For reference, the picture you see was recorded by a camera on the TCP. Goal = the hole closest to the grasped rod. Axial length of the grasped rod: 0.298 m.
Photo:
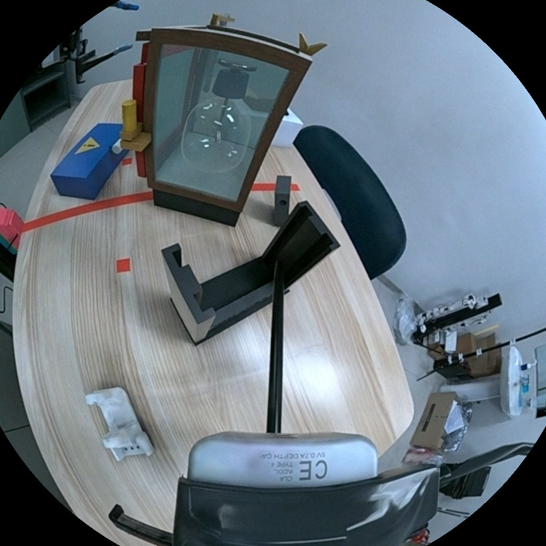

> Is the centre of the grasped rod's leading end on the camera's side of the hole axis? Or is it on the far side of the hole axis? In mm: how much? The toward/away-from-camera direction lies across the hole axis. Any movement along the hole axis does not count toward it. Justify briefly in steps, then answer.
Leading end at (279, 261), hole at (282, 202)
Gap along the axis ≈ 101.7 mm
Pushed straight in, it lands at (285, 200)
Its miss has a component of 3.0 px towards the camera
Scale that way ≈ 0.5 px/mm
Offset = 3.0 / 0.5 = 6.0 mm
Final answer: Camera's side, 6.0 mm

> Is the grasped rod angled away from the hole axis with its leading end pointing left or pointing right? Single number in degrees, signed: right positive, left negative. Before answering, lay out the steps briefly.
Leading end at (279, 261)
50 mm back along its center line: (278, 297)
If it were straight, that would be at (274, 302)
The difference has a component of 2.7 px right
At about 0.97 px/mm, that's 2.7 / 0.97 = 2.8 mm
Its tail end leans asin(2.8 / 50) = 3° that way, so its leading end points left
Final answer: -3

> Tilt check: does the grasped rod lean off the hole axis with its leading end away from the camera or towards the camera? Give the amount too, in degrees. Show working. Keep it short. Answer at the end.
If it were straight, the grasped rod would be seen about 60° from end-on
It's seen about 46° from end-on
Its tail end leans 60 - 46 = 14° towards the camera, so its leading end points away from the camera
Final answer: Away, 14°
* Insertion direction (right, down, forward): [0.10, -0.88, 0.45]
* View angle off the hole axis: 44°
